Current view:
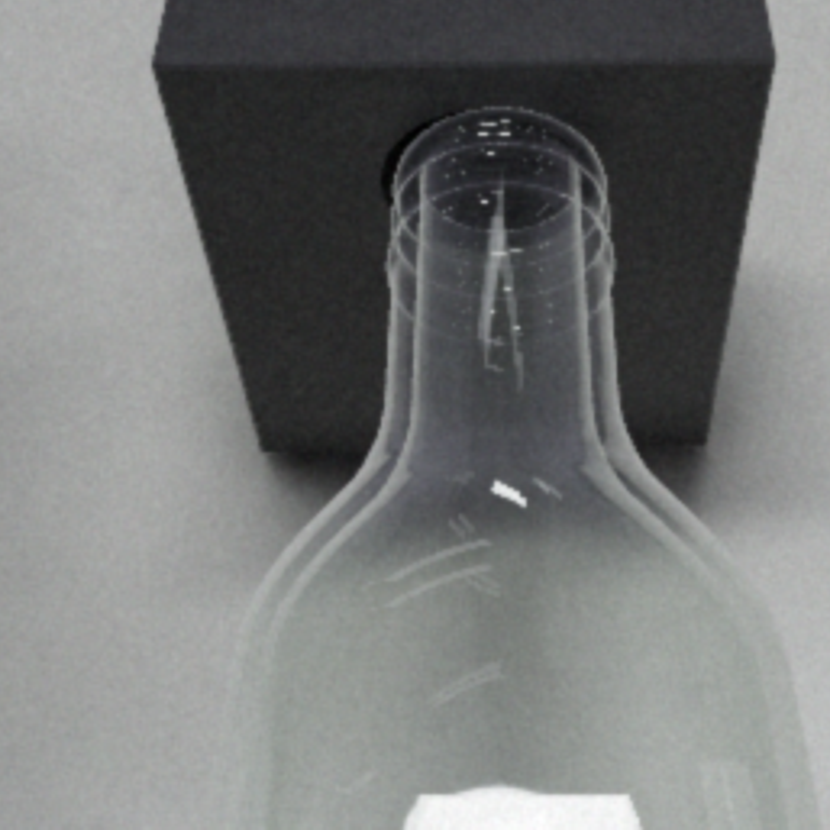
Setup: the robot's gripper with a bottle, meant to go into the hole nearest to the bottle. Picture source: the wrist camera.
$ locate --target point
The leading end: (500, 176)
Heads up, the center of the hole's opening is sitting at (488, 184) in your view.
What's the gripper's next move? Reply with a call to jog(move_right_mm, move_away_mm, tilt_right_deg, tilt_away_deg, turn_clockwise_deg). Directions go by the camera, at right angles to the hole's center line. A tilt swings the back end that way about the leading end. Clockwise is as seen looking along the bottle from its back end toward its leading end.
jog(-1.7, 4.7, 0, 1, 0)
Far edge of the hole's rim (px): (488, 251)
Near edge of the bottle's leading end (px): (500, 102)
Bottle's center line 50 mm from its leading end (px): (502, 487)
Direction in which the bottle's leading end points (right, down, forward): [-0.03, -0.75, 0.66]
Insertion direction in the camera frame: [-0.02, -0.76, 0.65]
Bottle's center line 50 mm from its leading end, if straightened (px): (501, 491)
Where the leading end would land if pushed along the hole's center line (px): (500, 162)
